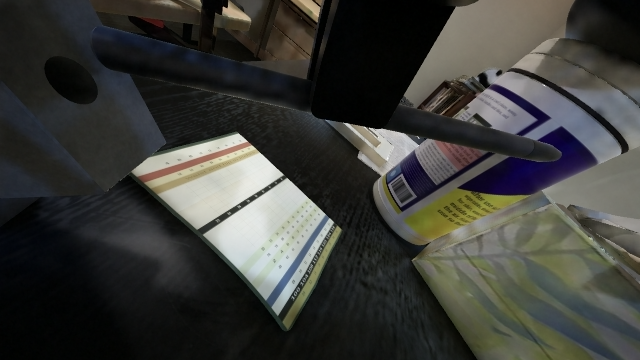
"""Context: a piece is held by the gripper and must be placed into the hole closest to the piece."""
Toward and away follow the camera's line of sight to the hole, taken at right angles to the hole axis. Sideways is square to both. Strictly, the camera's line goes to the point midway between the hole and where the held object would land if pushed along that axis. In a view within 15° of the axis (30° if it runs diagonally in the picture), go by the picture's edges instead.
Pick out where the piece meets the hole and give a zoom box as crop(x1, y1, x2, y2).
crop(0, 0, 330, 330)
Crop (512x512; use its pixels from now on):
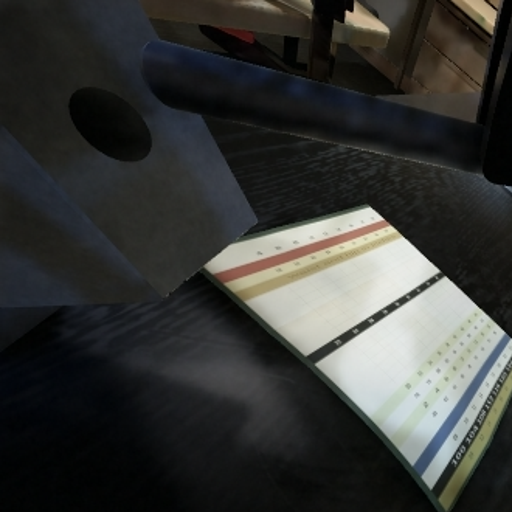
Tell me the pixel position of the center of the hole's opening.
[114, 126]
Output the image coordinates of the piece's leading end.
[162, 74]
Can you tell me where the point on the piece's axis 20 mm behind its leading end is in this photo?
[321, 112]
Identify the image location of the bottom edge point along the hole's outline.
[136, 161]
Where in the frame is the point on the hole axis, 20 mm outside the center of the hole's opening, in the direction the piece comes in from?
[241, 125]
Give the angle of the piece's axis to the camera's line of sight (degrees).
57
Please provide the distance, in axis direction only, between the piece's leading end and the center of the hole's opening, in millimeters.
16
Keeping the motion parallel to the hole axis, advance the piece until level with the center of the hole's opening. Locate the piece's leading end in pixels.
[40, 74]
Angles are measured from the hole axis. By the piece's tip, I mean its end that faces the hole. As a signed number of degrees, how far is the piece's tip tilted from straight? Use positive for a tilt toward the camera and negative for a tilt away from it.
+6°
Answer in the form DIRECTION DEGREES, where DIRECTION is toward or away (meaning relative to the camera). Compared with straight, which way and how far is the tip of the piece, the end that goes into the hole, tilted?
toward 6
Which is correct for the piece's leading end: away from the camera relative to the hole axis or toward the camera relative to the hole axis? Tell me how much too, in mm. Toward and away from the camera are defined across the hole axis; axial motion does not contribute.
6 mm toward
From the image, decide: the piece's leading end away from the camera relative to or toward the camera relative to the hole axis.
toward
